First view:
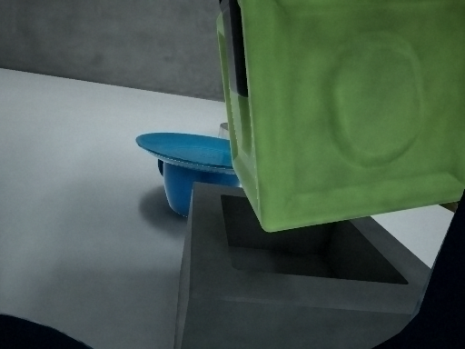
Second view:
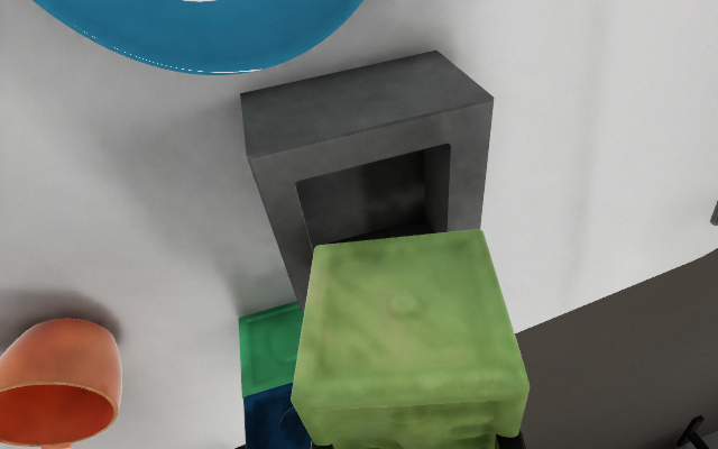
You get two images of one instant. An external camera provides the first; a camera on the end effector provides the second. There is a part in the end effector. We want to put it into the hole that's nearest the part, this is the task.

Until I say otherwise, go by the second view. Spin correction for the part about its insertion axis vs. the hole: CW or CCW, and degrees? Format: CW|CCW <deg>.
CW 2
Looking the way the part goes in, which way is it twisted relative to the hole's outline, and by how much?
Counterclockwise, 2°
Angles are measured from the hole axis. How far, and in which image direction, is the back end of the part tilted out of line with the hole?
15° to the left
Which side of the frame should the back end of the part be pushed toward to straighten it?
Right
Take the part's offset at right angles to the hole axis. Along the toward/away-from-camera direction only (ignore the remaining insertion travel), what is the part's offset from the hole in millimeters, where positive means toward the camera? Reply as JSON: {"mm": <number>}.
{"mm": -12.0}
